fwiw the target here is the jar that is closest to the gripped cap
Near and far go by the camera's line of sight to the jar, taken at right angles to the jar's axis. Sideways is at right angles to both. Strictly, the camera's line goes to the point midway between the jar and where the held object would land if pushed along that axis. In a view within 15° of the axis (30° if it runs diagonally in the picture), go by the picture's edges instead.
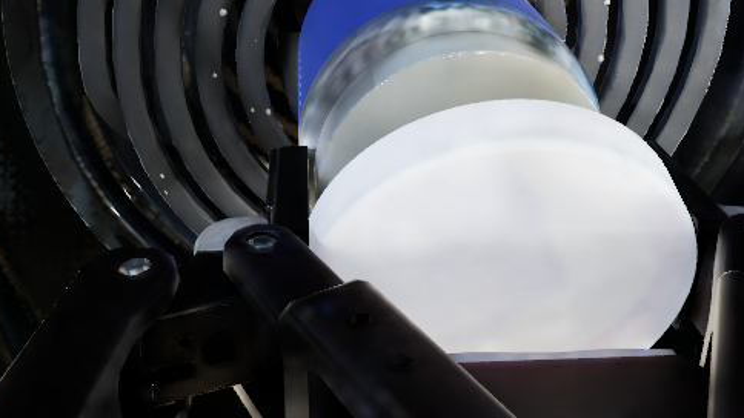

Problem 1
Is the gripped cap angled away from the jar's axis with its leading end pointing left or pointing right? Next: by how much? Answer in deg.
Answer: Right, 4 degrees
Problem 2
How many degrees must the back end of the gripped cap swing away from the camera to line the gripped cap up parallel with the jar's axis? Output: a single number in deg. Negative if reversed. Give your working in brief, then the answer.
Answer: If it were straight, the gripped cap would be seen about 36° from end-on
It's seen about 46° from end-on
Its back end leans 46 - 36 = 10° away from the camera, so its leading end points toward the camera
Answer: -10
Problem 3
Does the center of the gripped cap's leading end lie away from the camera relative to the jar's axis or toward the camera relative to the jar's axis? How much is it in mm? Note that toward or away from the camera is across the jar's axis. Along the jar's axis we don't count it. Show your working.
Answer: Leading end at [485, 252], jar at [465, 193]
Gap along the axis ≈ 16.9 mm
Pushed straight on, it lands at [466, 204]
Its miss has a component of 11.6 px away from the camera
Scale that way ≈ 4.35 px/mm
Offset = 11.6 / 4.35 = 2.7 mm
Answer: Away, 2.7 mm
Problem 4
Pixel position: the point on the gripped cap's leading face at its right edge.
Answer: [674, 193]
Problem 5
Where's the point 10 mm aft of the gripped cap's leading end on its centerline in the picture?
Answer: [497, 293]
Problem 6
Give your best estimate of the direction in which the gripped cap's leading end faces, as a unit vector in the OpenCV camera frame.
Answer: [-0.04, -0.59, 0.81]
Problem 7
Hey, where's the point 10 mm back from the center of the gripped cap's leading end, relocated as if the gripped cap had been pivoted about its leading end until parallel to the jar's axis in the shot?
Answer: [499, 285]
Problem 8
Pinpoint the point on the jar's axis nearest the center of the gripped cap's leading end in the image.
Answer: [484, 239]
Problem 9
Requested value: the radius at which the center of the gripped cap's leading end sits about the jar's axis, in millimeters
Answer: 2.7 mm
